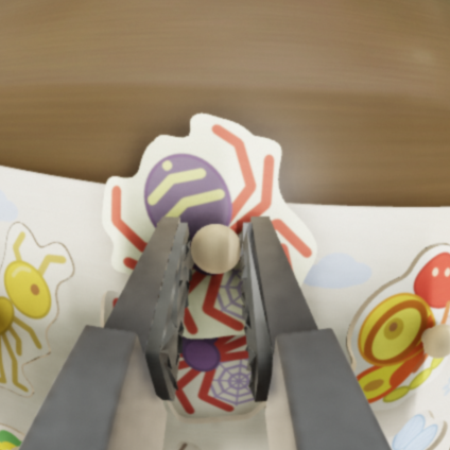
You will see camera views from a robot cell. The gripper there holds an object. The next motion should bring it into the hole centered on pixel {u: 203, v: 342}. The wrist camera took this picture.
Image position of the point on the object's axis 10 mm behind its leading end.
(209, 233)

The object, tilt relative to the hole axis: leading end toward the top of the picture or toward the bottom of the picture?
up

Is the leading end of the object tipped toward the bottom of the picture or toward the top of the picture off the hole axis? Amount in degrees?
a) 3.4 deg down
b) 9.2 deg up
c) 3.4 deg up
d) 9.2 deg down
c

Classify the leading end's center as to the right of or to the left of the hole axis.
right

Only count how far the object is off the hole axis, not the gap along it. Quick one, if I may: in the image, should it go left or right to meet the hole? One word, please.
left

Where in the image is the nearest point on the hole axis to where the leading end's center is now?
(203, 345)

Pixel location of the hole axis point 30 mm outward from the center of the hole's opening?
(198, 394)

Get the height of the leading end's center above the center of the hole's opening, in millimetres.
2.3 mm

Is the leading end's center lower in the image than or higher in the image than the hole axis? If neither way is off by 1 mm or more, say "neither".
higher

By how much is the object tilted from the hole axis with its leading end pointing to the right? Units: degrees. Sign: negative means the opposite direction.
+1.4

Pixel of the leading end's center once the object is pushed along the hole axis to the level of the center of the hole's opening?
(210, 229)

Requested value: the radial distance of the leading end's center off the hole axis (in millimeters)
35.5 mm
